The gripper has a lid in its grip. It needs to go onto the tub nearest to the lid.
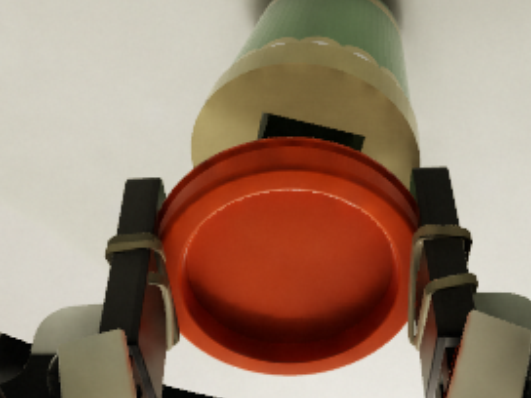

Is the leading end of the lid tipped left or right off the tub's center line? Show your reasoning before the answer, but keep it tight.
Leading end at (289, 257)
10 mm back along its center line: (289, 292)
If it were straight, that would be at (281, 296)
The difference has a component of 7.5 px right
At about 5.65 px/mm, that's 7.5 / 5.65 = 1.3 mm
Its back end leans asin(1.3 / 10) = 7° that way, so its leading end points left
=> left
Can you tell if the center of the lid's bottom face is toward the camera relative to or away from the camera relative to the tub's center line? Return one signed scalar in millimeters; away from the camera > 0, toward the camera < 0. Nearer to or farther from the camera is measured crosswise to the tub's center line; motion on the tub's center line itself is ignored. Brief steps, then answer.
Leading end at (289, 257), tub at (303, 164)
Gap along the axis ≈ 19.8 mm
Pushed straight on, it lands at (303, 191)
Its miss has a component of 26.9 px away from the camera
Scale that way ≈ 3.87 px/mm
Offset = 26.9 / 3.87 = 7.0 mm
=> 7.0
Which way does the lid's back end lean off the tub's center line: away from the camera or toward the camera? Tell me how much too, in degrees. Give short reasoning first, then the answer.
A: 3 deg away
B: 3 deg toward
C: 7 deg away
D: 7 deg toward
Leading end at (289, 257)
10 mm back along its center line: (289, 292)
If it were straight, that would be at (281, 296)
The difference has a component of 4.9 px toward the camera
At about 3.86 px/mm, that's 4.9 / 3.86 = 1.3 mm
Its back end leans asin(1.3 / 10) = 7° that way, so its leading end points away from the camera
=> D
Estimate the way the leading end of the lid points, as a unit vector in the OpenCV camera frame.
[0.04, -0.55, 0.83]
